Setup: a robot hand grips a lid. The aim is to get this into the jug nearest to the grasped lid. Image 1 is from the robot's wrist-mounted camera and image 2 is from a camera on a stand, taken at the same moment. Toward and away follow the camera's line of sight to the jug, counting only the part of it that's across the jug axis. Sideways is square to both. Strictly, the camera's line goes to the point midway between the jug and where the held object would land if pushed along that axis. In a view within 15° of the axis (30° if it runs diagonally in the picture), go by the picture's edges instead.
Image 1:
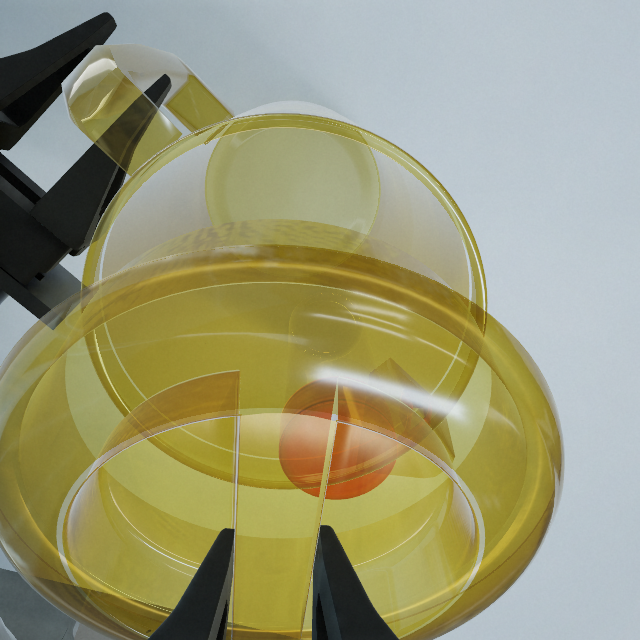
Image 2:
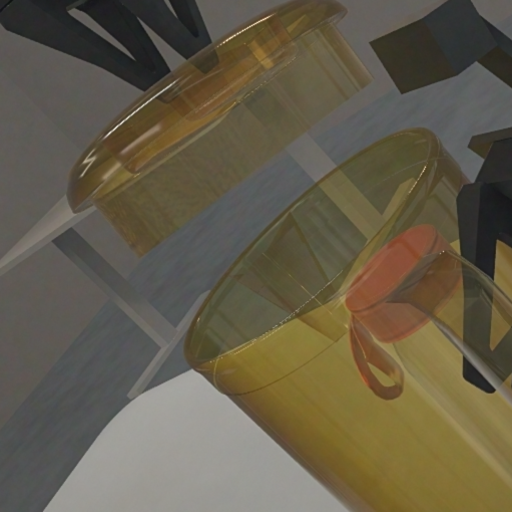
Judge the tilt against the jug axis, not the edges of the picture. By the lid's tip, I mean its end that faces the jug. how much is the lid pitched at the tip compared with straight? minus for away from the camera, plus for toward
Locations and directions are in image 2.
+10°
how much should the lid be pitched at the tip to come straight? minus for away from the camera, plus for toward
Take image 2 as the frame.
-10°
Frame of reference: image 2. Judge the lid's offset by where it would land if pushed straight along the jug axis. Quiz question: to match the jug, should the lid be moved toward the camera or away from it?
Toward it
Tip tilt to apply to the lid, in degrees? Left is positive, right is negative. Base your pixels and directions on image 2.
-5°
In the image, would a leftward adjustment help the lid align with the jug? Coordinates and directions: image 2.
Yes
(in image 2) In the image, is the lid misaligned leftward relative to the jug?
No
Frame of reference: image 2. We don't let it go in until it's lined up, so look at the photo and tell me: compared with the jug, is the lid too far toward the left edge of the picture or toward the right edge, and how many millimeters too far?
Toward the right edge, 6.1 mm
